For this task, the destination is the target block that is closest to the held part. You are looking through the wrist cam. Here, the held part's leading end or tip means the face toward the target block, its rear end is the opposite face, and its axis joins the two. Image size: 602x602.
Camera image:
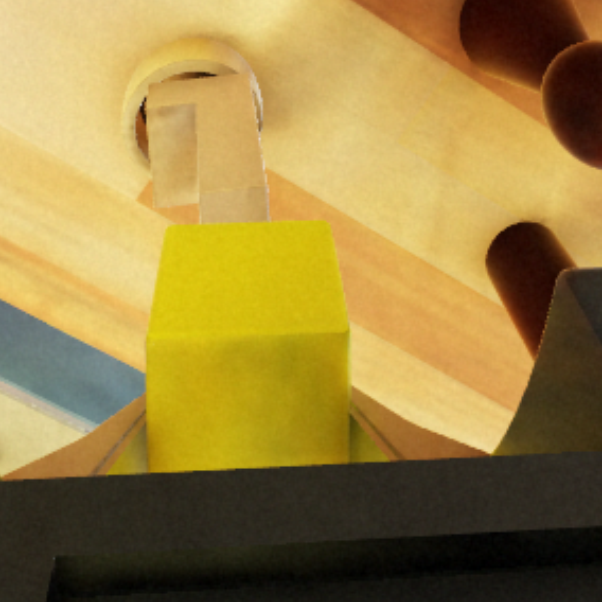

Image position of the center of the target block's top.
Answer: [235, 250]
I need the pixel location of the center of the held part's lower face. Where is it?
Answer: [248, 380]
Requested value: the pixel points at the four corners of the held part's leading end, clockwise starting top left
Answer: [164, 221], [331, 216], [328, 532], [167, 541]
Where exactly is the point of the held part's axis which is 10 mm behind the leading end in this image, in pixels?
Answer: [248, 426]
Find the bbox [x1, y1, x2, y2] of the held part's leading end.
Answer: [164, 216, 331, 541]
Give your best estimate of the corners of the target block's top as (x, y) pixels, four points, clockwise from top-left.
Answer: [194, 193], [265, 183], [275, 305], [206, 316]
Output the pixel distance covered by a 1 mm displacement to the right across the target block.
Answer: 4.6
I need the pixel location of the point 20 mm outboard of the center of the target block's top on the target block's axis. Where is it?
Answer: [241, 316]
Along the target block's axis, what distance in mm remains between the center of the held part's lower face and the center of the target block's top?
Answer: 36 mm
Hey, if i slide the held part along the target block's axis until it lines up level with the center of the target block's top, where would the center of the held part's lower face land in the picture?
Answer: [236, 249]
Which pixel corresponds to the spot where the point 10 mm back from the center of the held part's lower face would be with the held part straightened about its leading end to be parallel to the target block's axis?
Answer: [252, 430]
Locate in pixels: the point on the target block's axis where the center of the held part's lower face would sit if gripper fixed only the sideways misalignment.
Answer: [247, 381]
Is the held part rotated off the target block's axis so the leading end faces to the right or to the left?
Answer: Right
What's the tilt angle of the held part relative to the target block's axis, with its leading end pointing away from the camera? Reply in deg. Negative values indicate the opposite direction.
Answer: 4
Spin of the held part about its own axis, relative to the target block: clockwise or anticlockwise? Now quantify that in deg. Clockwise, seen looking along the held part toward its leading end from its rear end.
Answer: Clockwise, 4°
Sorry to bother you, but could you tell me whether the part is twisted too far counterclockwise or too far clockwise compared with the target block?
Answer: Clockwise
